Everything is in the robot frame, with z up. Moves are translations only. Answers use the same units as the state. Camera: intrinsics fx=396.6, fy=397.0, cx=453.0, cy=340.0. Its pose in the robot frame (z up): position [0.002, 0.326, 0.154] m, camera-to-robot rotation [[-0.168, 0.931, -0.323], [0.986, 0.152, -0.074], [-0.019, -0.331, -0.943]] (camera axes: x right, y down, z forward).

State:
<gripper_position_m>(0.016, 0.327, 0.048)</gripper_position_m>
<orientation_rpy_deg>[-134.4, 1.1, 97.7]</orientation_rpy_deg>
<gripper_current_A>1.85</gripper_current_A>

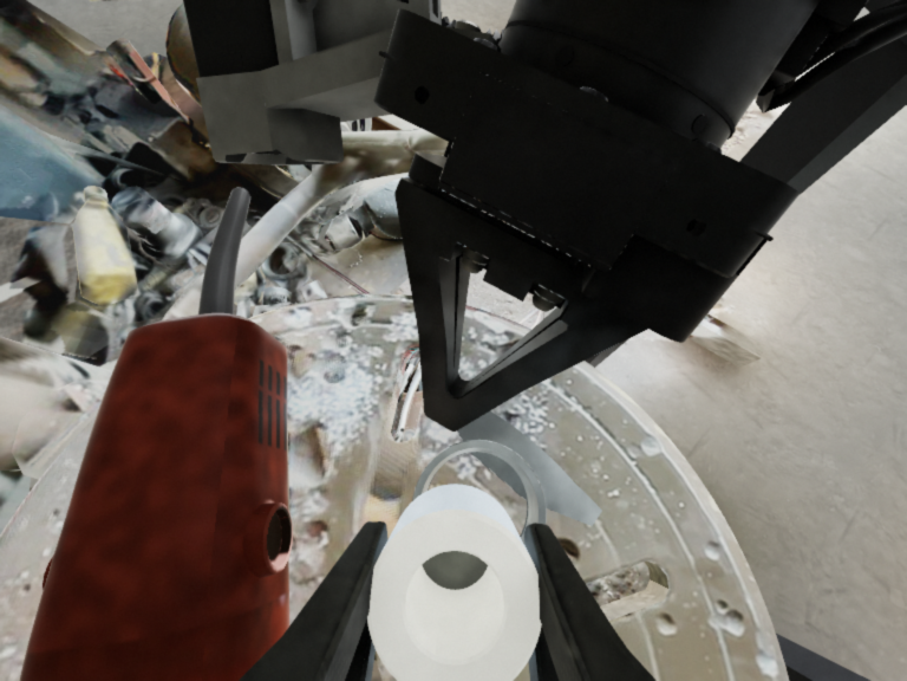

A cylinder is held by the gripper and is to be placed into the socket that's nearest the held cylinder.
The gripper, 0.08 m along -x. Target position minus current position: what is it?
(-0.080, 0.000, 0.000)

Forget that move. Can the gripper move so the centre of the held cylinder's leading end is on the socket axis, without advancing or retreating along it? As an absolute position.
(0.005, 0.332, 0.048)

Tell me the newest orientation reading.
[-134.4, 1.1, 97.7]
